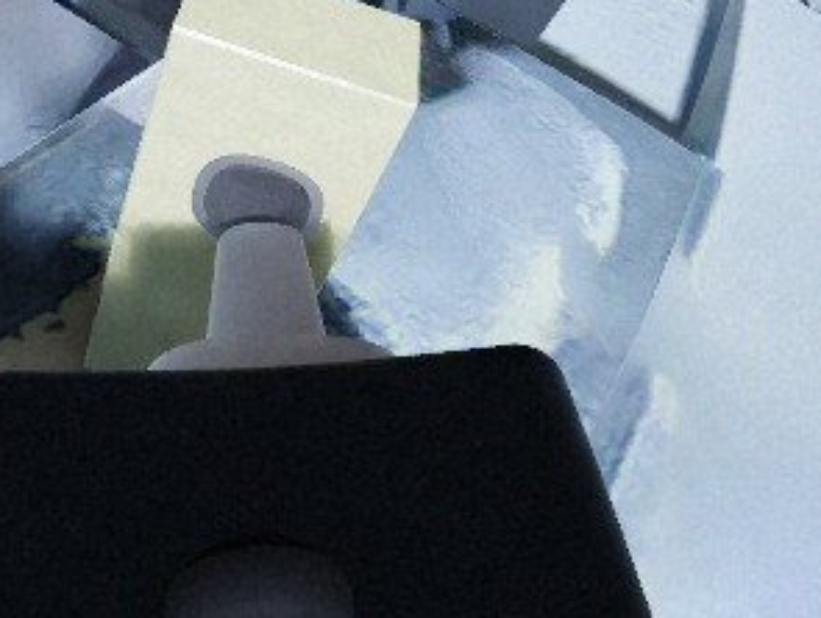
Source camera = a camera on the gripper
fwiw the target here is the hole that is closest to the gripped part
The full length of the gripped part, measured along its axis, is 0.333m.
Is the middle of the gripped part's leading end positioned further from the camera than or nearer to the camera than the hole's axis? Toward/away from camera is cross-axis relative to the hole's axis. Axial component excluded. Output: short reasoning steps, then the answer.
Leading end at (259, 243), hole at (256, 205)
Gap along the axis ≈ 7.8 mm
Pushed straight in, it lands at (265, 215)
Its miss has a component of 8.0 px further from the camera
Scale that way ≈ 3.51 px/mm
Offset = 8.0 / 3.51 = 2.3 mm
Final answer: Further
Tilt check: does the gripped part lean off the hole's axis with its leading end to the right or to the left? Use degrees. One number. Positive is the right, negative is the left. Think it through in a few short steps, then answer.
Leading end at (259, 243)
10 mm back along its center line: (262, 289)
If it were straight, that would be at (250, 282)
The difference has a component of 12.8 px to the right
At about 5.38 px/mm, that's 12.8 / 5.38 = 2.4 mm
Its back end leans asin(2.4 / 10) = 14° that way, so its leading end points to the left
Final answer: -14
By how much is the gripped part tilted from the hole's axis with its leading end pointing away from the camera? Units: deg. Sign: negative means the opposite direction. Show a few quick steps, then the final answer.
If it were straight, the gripped part would be seen about 48° from end-on
It's seen about 61° from end-on
Its back end leans 61 - 48 = 13° further from the camera, so its leading end points nearer to the camera
Final answer: -13
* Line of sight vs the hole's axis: 45°
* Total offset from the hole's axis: 3.2 mm
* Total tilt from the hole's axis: 18°
